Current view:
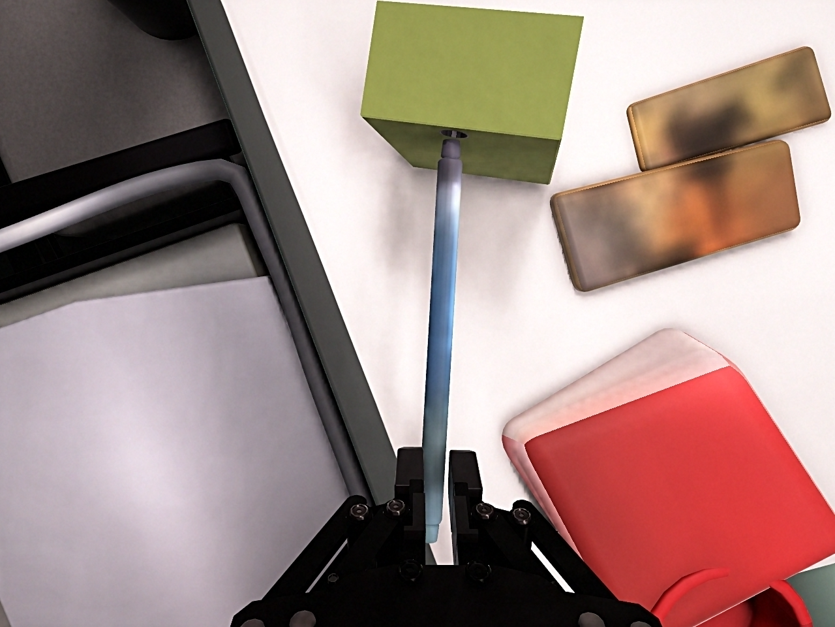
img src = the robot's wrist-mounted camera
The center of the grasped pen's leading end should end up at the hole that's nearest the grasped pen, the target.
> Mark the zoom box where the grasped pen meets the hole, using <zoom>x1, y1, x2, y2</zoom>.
<zoom>380, 120, 500, 240</zoom>
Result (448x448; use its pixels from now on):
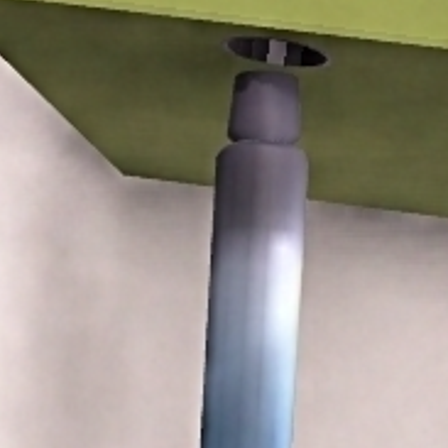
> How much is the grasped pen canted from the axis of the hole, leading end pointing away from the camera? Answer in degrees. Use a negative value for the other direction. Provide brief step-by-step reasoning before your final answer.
If it were straight, the grasped pen would be seen about 78° from end-on
It's seen about 74° from end-on
Its back end leans 78 - 74 = 4° nearer to the camera, so its leading end points further from the camera
=> 4
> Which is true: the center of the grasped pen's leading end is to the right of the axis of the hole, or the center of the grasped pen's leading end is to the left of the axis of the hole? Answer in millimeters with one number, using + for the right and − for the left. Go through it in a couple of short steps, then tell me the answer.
Leading end at (267, 79), hole at (277, 52)
Gap along the axis ≈ 2.3 mm
Pushed straight in, it lands at (271, 52)
Its miss has a component of 5.8 px to the left
Scale that way ≈ 11.5 px/mm
Offset = 5.8 / 11.5 = 0.5 mm
=> -0.5
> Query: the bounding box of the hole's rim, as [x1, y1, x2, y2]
[227, 38, 326, 66]
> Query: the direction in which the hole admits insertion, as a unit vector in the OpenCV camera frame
[0.16, -0.98, -0.10]
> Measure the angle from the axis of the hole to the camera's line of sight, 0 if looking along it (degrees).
77
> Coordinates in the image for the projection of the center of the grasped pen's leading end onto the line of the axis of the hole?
(272, 79)
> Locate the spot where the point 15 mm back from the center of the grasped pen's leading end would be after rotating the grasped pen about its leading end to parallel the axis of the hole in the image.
(238, 252)
